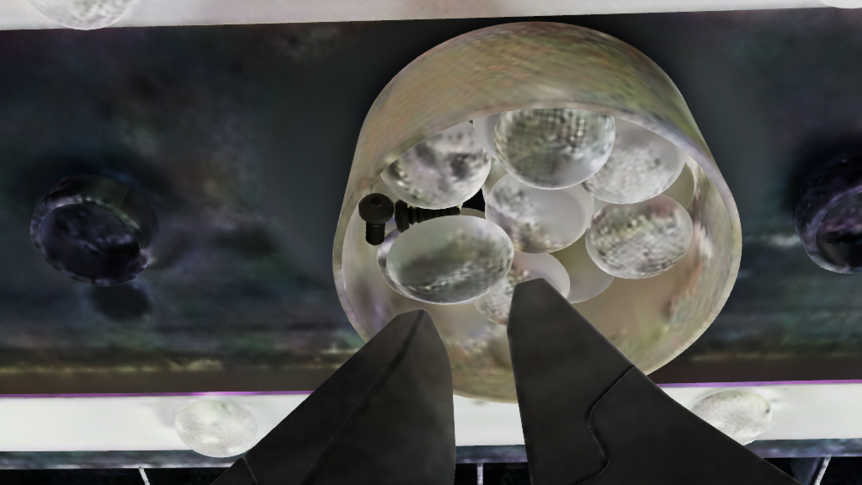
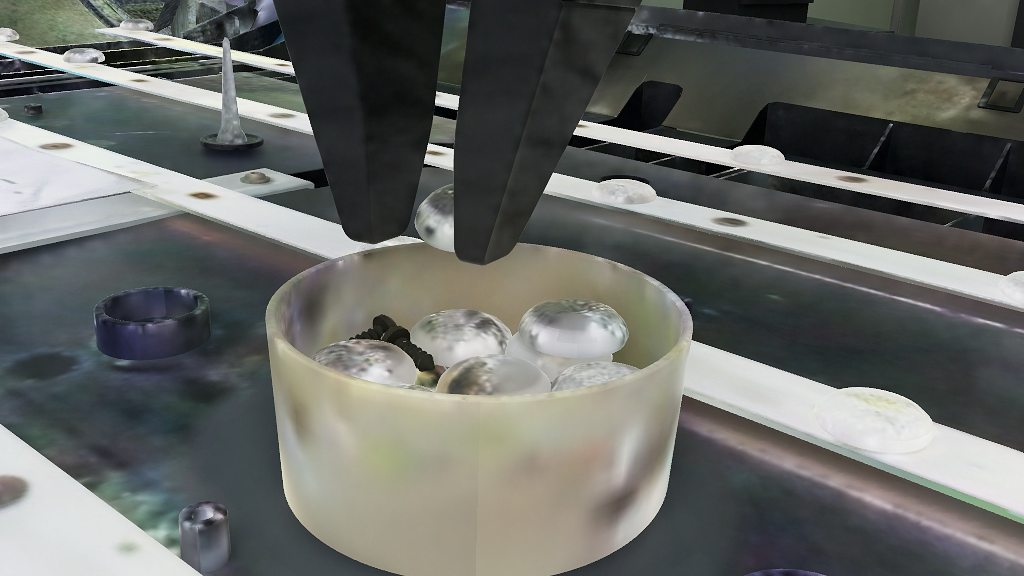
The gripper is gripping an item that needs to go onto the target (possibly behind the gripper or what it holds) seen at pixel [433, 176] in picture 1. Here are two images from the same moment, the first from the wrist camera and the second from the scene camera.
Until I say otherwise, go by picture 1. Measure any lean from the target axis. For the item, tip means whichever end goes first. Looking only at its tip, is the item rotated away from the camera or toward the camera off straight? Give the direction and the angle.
Toward the camera, 13.3°
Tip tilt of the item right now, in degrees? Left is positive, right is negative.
+6.7°
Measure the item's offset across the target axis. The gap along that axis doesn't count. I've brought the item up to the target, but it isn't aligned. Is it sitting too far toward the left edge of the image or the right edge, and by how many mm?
The right edge, 2.1 mm
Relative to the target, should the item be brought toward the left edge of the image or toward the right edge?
It should be brought toward the left edge.
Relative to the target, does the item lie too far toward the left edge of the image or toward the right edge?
It lies too far toward the right edge.
